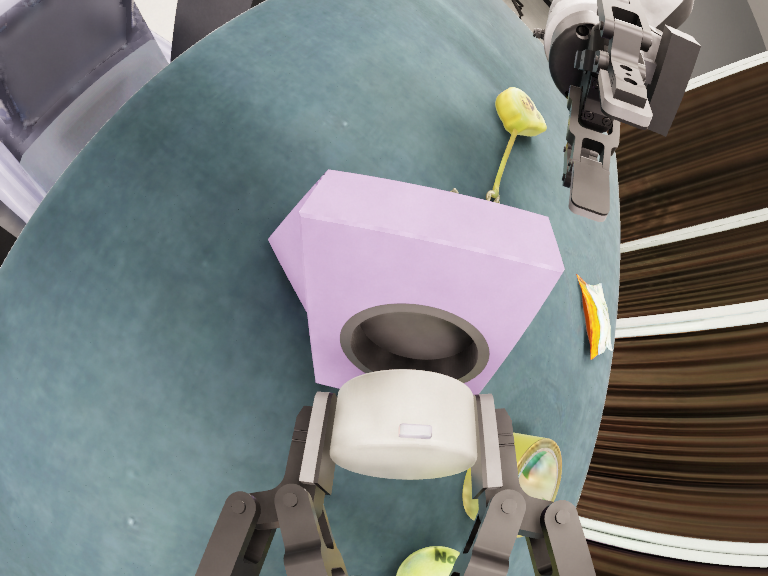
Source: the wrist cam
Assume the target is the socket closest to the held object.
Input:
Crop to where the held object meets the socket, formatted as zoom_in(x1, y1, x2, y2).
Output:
zoom_in(310, 230, 570, 490)
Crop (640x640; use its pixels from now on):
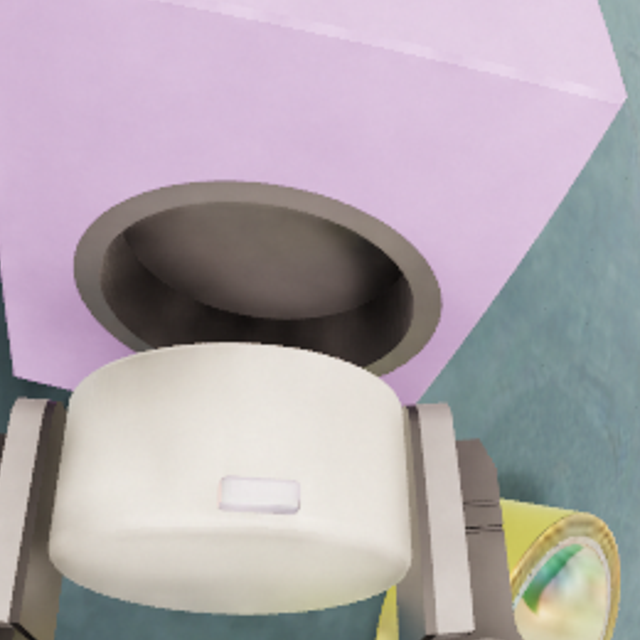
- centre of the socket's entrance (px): (254, 305)
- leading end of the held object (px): (235, 423)
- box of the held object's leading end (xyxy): [69, 341, 401, 481]
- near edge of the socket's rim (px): (269, 204)
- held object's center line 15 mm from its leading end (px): (231, 509)
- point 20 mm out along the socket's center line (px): (238, 401)
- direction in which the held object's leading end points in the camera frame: [0.06, -0.72, 0.69]
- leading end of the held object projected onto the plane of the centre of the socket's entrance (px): (256, 293)
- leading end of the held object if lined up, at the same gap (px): (233, 433)

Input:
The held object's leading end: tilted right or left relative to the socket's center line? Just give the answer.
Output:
left

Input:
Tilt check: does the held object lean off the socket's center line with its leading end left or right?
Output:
left

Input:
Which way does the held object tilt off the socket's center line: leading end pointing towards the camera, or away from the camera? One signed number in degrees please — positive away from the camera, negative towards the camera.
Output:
0

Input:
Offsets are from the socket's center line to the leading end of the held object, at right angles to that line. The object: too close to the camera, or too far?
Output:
Too close

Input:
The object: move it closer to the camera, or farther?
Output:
Farther
